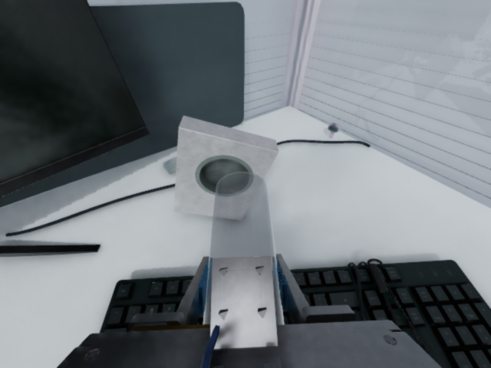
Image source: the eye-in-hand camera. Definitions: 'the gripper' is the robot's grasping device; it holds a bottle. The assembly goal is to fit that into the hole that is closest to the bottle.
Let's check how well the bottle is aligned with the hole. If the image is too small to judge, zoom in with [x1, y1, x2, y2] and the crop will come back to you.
[190, 130, 330, 270]
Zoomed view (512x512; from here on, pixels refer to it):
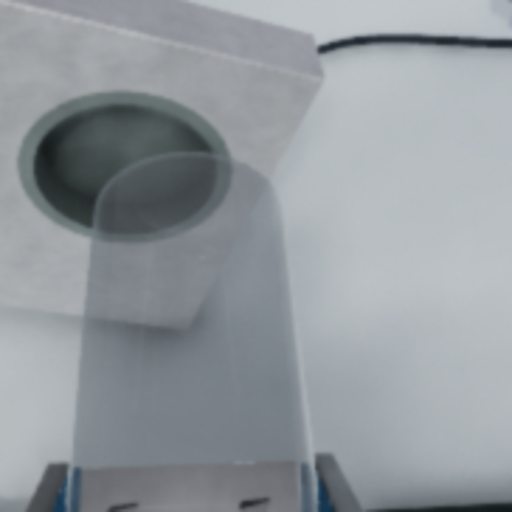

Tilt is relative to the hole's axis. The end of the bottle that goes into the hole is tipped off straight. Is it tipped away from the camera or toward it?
toward

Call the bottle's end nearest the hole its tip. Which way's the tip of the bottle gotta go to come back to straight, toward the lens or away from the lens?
Away

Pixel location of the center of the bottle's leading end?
(188, 205)

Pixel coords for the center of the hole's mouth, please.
(126, 175)

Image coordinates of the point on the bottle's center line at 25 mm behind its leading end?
(189, 268)

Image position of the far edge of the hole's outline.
(128, 234)

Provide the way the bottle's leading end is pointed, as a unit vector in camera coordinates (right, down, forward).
[-0.02, -0.80, 0.61]

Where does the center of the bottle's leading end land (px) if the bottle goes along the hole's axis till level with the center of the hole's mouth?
(187, 175)
